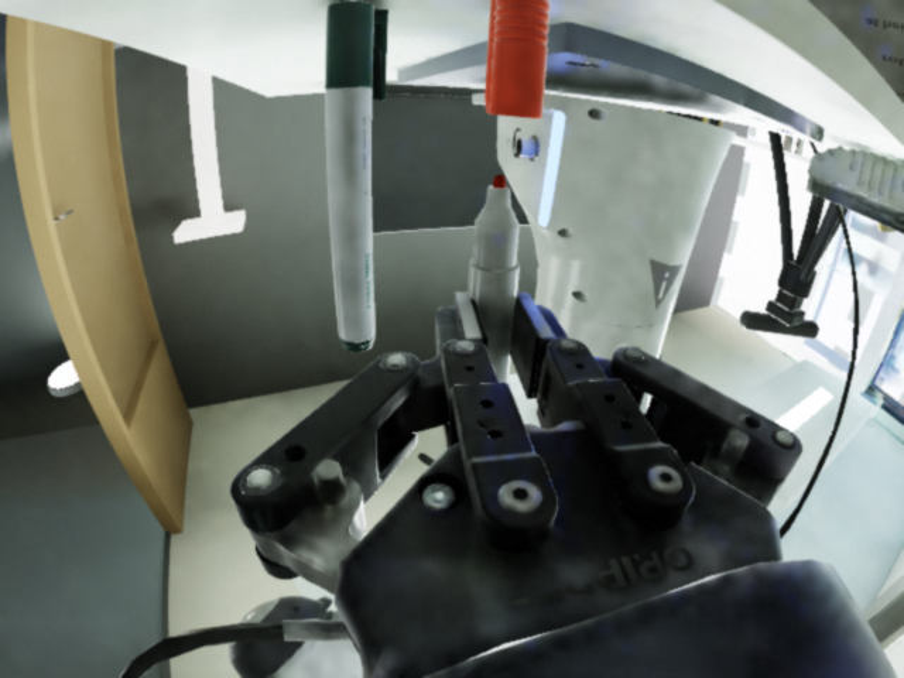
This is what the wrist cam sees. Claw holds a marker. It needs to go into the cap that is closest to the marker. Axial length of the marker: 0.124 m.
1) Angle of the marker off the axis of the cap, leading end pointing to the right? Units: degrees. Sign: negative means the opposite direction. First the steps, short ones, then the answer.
Leading end at (499, 174)
50 mm back along its center line: (490, 313)
If it were straight, that would be at (489, 315)
The difference has a component of 0.9 px to the right
At about 2.79 px/mm, that's 0.9 / 2.79 = 0.3 mm
Its rear end leans asin(0.3 / 50) = 0° that way
=> 0
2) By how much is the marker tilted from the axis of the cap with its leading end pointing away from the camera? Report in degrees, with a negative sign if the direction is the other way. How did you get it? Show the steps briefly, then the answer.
Leading end at (499, 174)
50 mm back along its center line: (490, 313)
If it were straight, that would be at (489, 315)
The difference has a component of 1.7 px further from the camera
At about 1.27 px/mm, that's 1.7 / 1.27 = 1.3 mm
Its rear end leans asin(1.3 / 50) = 1° that way, so its leading end points nearer to the camera
=> -1
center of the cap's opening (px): (515, 115)
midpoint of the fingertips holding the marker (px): (488, 317)
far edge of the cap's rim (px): (514, 115)
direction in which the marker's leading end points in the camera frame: [0.02, -0.85, -0.53]
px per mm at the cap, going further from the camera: 0.1
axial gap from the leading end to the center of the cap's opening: 19.2 mm
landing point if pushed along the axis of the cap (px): (503, 115)
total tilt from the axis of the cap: 2 degrees
